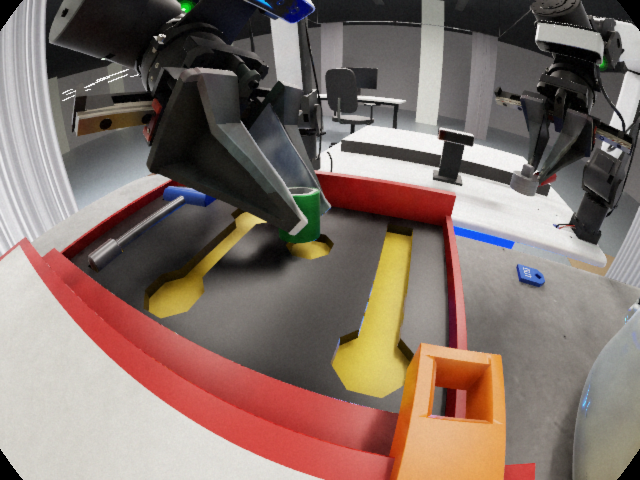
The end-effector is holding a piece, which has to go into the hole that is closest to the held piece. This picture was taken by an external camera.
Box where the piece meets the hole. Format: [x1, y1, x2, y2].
[240, 180, 360, 300]
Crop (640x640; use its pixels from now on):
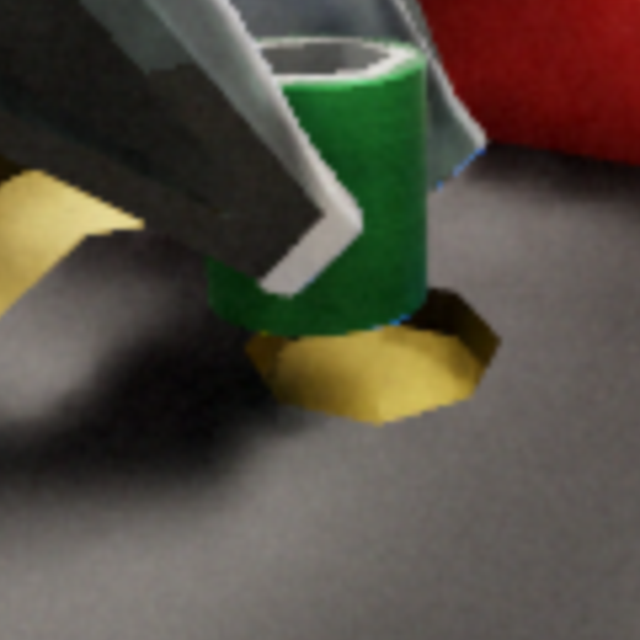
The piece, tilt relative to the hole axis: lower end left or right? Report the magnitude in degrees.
1 degree left
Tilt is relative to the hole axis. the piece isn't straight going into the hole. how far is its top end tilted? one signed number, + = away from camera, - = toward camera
+11°
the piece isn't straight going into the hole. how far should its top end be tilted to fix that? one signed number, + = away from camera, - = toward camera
-11°
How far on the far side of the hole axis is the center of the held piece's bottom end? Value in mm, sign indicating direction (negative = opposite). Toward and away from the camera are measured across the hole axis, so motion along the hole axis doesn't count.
0.9
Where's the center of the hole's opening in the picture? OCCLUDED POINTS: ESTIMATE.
(373, 344)
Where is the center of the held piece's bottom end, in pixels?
(317, 294)
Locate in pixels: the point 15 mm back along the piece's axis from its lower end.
(312, 149)
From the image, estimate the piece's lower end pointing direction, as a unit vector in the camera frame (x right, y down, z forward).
[0.00, 0.92, 0.40]
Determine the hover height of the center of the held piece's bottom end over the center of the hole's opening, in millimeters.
5.7
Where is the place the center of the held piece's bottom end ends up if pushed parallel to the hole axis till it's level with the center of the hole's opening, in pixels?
(320, 341)
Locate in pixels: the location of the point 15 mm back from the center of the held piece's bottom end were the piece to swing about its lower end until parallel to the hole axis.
(311, 160)
